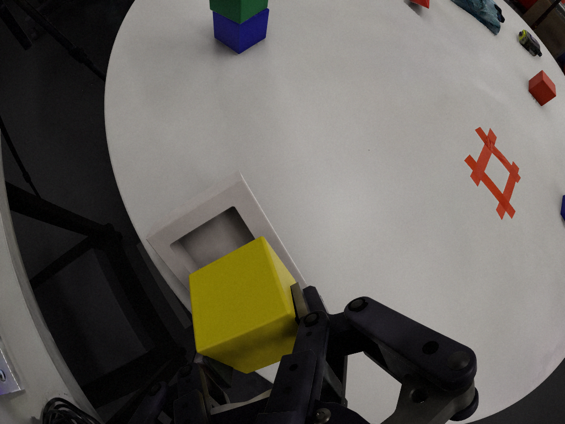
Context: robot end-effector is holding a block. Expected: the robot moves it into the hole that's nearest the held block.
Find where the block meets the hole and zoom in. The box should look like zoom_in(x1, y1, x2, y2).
zoom_in(130, 170, 340, 380)
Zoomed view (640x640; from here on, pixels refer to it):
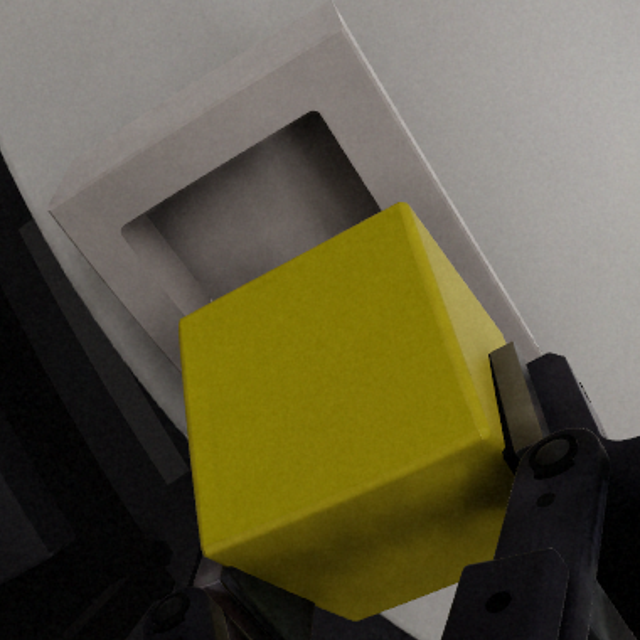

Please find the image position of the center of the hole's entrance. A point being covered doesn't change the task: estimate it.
(278,261)

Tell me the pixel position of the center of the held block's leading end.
(349,328)

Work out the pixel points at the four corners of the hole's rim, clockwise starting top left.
(116,229), (316,107), (433,288), (249,392)

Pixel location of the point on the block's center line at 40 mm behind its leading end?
(399,502)

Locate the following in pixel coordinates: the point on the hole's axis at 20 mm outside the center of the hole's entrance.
(282,308)

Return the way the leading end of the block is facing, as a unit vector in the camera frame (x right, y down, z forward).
[-0.29, -0.59, 0.75]

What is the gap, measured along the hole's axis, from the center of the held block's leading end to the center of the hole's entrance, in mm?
21.4 mm

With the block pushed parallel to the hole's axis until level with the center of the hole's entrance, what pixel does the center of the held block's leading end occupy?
(338,277)

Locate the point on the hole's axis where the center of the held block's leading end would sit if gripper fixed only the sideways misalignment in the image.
(282,312)

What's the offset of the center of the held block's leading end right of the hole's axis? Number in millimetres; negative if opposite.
12.6

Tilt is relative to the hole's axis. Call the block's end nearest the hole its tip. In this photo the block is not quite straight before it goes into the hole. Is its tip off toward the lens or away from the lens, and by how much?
Toward the lens, 18°

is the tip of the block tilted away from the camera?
no

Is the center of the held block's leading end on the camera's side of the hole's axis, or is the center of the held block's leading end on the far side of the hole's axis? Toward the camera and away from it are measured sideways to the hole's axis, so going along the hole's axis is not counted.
far side

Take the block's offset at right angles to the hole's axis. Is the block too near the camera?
No

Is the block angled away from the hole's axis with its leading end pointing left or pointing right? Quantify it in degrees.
left, 4°

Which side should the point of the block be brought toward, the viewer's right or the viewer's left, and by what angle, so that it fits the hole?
The viewer's right, 4°
